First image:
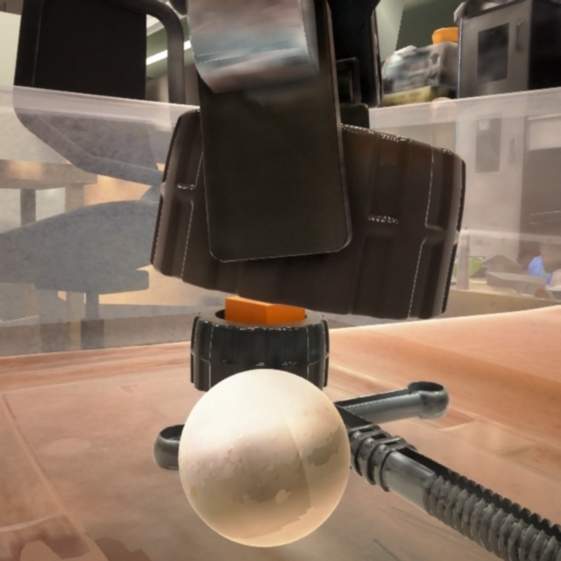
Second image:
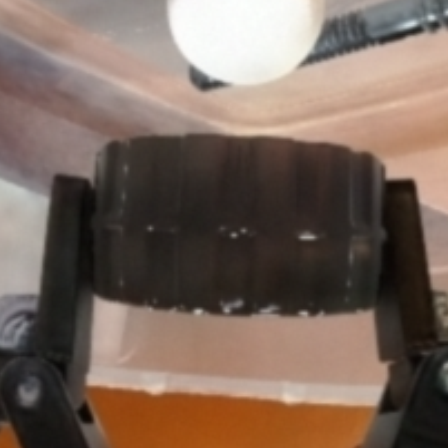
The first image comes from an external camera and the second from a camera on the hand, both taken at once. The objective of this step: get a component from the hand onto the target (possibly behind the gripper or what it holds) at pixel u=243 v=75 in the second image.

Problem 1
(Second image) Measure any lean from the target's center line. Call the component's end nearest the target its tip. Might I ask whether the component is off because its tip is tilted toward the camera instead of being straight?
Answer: Yes
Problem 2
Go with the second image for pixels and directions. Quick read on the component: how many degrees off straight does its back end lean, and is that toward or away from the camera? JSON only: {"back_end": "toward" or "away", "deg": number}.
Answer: {"back_end": "away", "deg": 9}
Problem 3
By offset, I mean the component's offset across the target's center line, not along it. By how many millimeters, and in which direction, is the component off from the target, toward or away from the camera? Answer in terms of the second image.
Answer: 6.1 mm away from the camera
